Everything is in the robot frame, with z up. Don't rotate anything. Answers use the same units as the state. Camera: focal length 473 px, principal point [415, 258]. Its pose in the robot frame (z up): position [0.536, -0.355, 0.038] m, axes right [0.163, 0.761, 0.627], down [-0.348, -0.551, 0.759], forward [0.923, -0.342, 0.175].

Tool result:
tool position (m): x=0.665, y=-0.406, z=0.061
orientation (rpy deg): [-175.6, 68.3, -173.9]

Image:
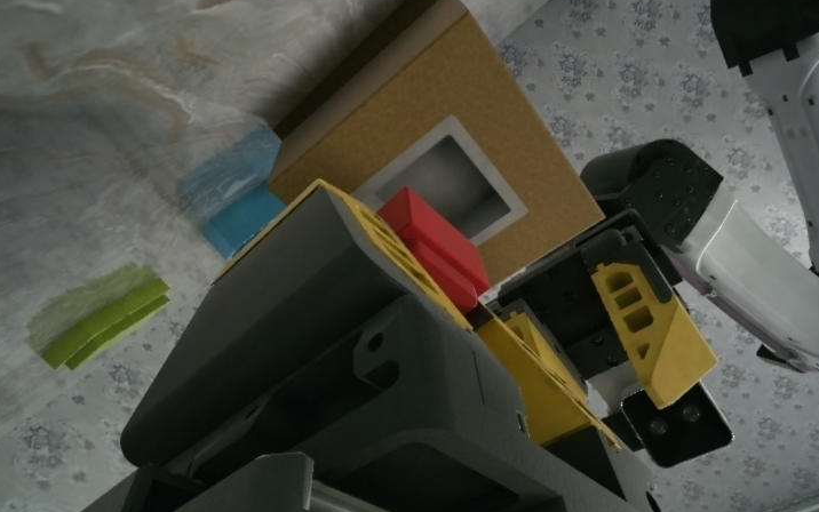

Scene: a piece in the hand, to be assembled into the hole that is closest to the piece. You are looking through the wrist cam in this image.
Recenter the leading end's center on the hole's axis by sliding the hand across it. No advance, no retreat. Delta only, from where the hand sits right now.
x=0.001, y=0.012, z=0.004

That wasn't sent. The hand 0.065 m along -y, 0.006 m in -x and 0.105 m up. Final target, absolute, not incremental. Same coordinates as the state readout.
x=0.659, y=-0.471, z=0.166

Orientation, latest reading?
[-175.6, 68.3, -173.9]
